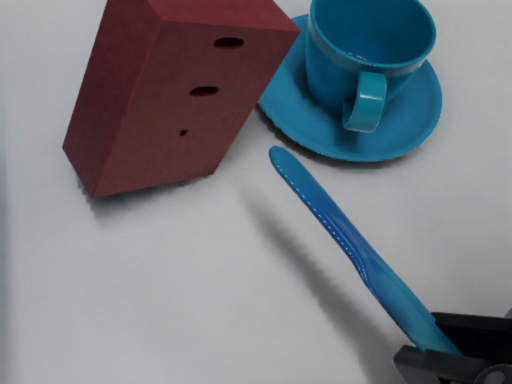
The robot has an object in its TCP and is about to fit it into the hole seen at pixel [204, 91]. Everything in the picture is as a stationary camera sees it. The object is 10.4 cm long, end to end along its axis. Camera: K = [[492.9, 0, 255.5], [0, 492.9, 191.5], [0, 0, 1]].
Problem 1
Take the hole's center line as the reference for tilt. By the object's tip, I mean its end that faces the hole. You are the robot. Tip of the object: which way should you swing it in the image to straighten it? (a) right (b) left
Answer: a
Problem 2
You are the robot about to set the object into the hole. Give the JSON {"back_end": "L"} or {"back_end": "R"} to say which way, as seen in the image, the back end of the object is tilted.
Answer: {"back_end": "R"}
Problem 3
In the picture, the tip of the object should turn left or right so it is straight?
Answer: right
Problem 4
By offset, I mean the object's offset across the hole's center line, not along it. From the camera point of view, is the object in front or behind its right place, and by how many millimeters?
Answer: Behind, 6.8 mm
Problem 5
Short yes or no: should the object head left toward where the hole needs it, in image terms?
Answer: Yes
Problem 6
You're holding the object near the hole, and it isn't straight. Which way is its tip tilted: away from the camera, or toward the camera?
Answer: toward
